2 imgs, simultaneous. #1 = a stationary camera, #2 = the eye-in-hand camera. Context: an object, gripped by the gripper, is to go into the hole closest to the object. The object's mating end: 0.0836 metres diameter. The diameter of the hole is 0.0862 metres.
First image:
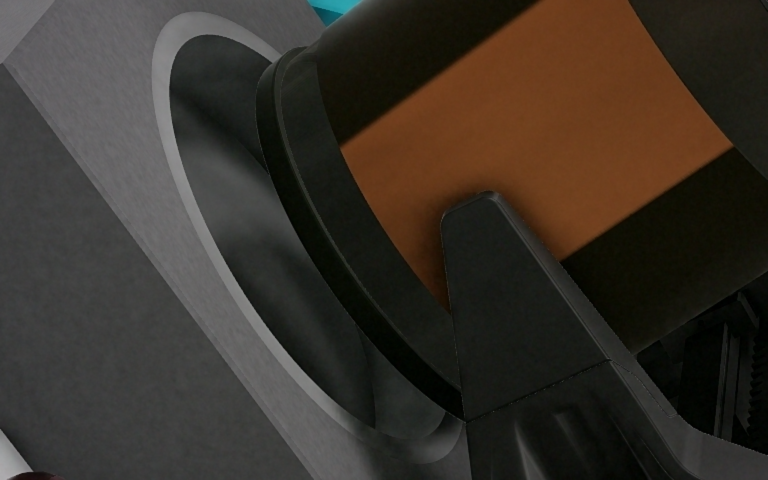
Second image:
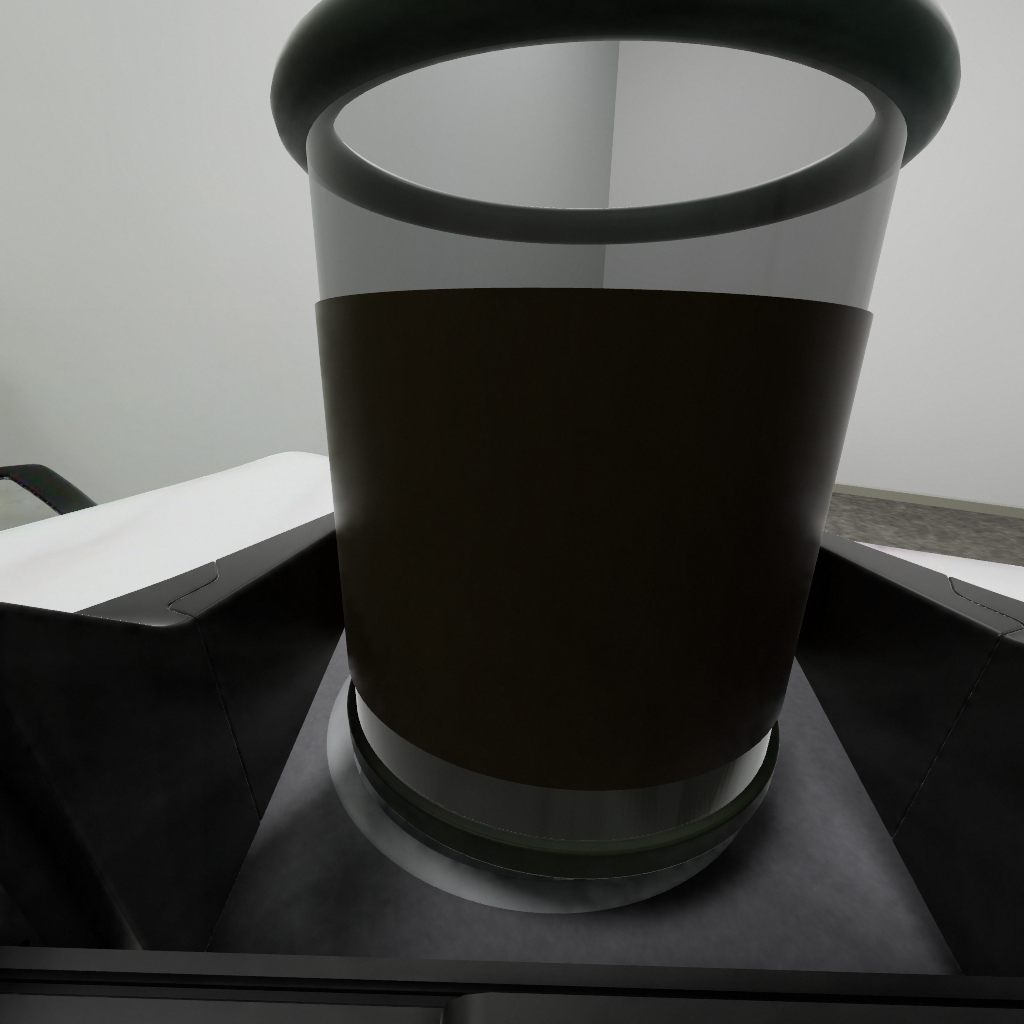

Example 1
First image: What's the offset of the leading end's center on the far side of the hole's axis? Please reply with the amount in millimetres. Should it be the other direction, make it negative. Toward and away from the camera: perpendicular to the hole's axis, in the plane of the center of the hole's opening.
6

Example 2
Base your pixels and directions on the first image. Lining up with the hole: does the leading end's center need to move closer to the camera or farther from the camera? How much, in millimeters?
Closer, 6 mm

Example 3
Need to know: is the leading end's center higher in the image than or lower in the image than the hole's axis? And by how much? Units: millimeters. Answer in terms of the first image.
Lower, 10 mm

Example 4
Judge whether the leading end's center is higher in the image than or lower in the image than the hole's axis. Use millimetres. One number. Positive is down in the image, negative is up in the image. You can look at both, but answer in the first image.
10

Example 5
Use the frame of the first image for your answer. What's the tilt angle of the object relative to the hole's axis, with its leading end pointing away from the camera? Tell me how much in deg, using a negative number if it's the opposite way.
0

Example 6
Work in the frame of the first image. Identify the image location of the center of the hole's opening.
[314, 234]

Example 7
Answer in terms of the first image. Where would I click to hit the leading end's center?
[400, 245]

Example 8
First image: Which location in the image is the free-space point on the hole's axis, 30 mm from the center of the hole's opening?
[444, 155]

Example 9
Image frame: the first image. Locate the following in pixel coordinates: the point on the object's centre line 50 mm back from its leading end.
[611, 98]

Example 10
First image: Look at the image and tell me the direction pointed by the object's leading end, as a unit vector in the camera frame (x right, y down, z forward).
[-0.77, 0.54, 0.36]

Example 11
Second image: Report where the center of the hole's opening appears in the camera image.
[539, 697]

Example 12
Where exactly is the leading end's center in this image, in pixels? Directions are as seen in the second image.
[555, 690]

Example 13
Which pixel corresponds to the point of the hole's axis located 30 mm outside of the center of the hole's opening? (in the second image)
[543, 586]

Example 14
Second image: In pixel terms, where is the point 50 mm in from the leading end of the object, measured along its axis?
[569, 456]

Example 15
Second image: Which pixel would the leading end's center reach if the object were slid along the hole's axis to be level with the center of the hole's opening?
[553, 732]

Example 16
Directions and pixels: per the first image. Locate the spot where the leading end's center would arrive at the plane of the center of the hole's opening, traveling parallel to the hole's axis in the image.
[352, 274]
